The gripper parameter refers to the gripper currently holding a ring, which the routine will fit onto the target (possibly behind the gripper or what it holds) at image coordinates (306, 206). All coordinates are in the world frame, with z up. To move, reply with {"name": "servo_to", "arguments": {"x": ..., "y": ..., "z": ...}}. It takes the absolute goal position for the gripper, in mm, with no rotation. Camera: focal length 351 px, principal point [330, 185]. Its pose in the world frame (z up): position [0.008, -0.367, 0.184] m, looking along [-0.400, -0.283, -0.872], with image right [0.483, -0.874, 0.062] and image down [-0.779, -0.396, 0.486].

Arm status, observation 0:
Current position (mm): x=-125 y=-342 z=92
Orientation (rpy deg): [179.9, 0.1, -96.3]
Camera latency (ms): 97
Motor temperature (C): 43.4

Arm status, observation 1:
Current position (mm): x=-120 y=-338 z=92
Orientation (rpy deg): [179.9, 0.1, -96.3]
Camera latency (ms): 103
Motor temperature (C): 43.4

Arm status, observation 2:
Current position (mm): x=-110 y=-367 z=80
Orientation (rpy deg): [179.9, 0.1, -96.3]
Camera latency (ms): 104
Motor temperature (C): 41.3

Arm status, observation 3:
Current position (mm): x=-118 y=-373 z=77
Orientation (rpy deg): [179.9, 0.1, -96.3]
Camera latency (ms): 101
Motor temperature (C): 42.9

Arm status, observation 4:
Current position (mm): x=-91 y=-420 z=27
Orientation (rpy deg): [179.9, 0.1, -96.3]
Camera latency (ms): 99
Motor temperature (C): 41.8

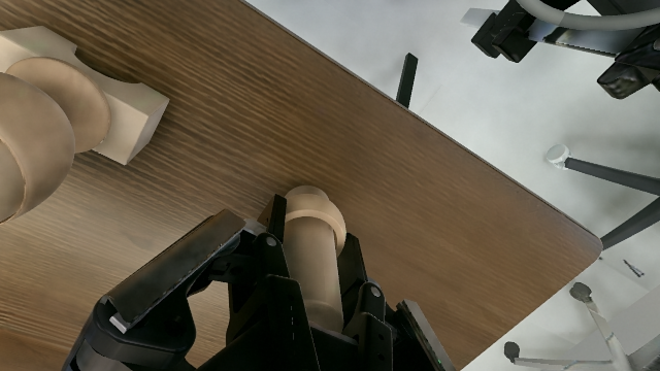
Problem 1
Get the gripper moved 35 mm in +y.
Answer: {"name": "servo_to", "arguments": {"x": -91, "y": -385, "z": 27}}

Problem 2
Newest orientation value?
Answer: [179.9, 0.1, -96.3]

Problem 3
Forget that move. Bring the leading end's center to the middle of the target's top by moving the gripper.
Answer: {"name": "servo_to", "arguments": {"x": -93, "y": -421, "z": 5}}

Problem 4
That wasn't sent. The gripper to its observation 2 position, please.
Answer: {"name": "servo_to", "arguments": {"x": -110, "y": -367, "z": 80}}
